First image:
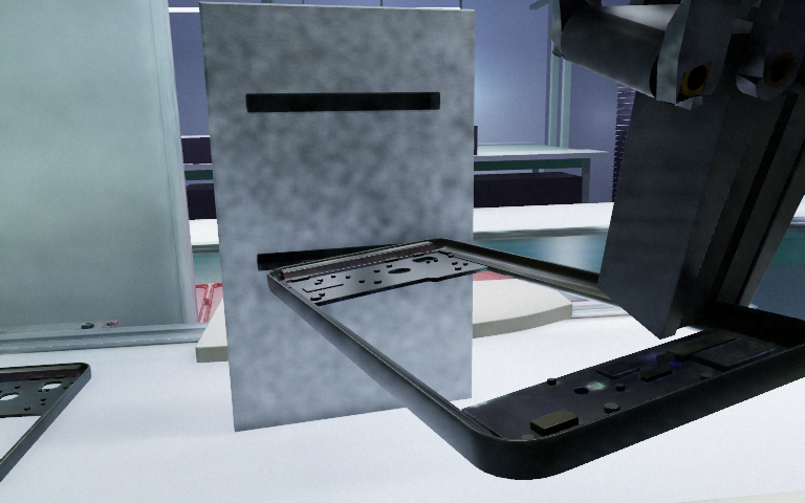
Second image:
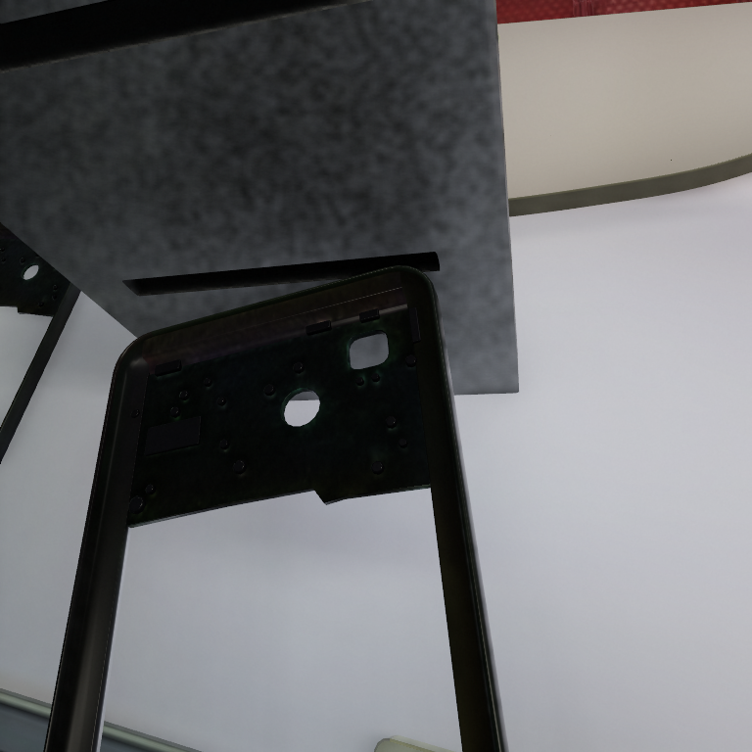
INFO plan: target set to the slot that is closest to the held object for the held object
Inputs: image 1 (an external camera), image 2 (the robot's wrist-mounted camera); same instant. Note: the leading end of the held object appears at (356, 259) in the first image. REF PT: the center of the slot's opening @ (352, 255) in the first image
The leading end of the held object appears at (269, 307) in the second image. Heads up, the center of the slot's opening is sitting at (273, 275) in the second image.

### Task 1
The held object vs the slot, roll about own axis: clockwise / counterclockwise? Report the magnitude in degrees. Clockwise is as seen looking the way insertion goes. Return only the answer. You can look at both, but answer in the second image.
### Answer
5° counterclockwise

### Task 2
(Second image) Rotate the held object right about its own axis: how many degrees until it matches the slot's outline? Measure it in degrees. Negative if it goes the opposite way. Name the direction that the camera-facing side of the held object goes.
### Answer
5

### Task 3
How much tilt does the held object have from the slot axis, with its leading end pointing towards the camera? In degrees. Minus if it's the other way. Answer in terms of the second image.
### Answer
-7

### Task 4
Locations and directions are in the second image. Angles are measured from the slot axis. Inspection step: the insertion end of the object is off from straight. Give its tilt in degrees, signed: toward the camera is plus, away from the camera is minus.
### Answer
-7°

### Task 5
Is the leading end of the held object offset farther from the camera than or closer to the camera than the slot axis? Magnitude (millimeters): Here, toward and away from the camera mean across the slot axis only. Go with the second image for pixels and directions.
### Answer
0.1 mm closer

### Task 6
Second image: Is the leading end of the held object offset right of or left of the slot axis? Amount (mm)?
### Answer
0.1 mm right

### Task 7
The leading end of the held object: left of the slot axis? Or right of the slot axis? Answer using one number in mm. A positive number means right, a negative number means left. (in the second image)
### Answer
0.1

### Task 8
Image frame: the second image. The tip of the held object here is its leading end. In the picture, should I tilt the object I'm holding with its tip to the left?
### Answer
No
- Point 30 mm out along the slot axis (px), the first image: (367, 271)
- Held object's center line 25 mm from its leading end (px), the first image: (379, 268)
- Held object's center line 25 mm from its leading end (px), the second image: (266, 398)
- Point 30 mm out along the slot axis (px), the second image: (255, 387)
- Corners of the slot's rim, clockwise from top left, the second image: (120, 280), (436, 251), (441, 270), (137, 296)
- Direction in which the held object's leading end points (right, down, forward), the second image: [-0.07, -0.85, 0.52]
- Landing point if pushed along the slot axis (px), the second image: (274, 275)
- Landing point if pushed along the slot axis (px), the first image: (352, 255)

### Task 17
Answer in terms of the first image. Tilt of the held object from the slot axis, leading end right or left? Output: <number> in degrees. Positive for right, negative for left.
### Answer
-9

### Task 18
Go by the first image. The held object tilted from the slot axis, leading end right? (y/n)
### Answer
No
